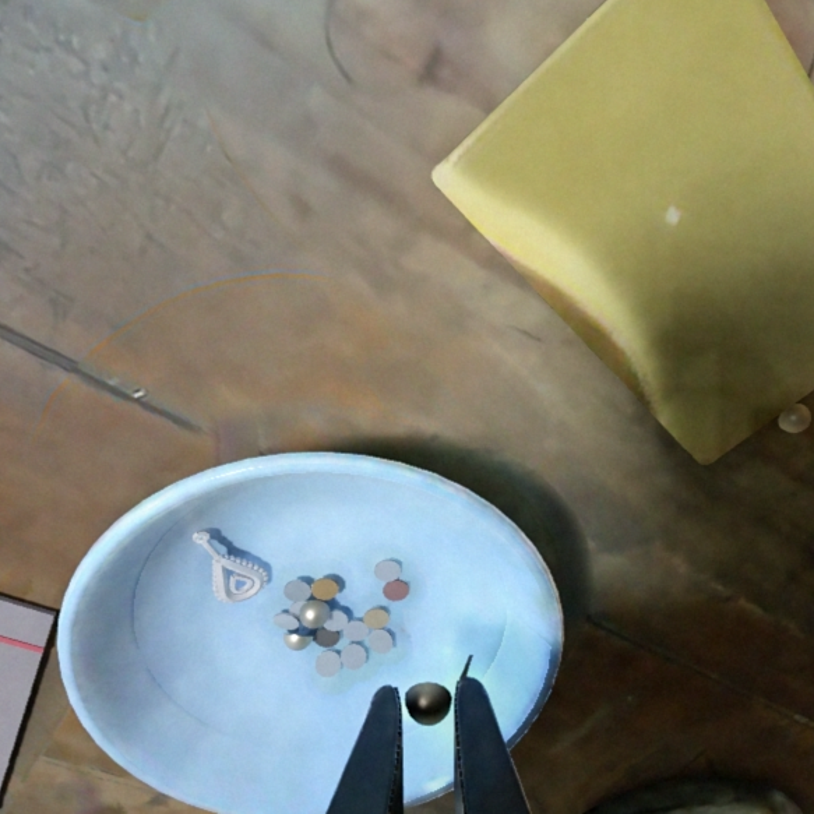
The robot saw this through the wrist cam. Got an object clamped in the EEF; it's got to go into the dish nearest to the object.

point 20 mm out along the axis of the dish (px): (308, 792)
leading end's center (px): (428, 698)
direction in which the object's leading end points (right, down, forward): [0.01, -0.40, 0.92]
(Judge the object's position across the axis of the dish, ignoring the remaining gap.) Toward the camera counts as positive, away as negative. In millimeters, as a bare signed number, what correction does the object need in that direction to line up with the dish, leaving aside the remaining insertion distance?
-4.7
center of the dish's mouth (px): (322, 672)
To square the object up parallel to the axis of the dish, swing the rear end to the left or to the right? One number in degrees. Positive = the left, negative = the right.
-5
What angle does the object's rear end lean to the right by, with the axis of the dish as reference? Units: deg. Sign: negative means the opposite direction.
-5
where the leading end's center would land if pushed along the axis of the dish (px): (424, 650)
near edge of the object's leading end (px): (429, 681)
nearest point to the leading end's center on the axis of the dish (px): (316, 723)
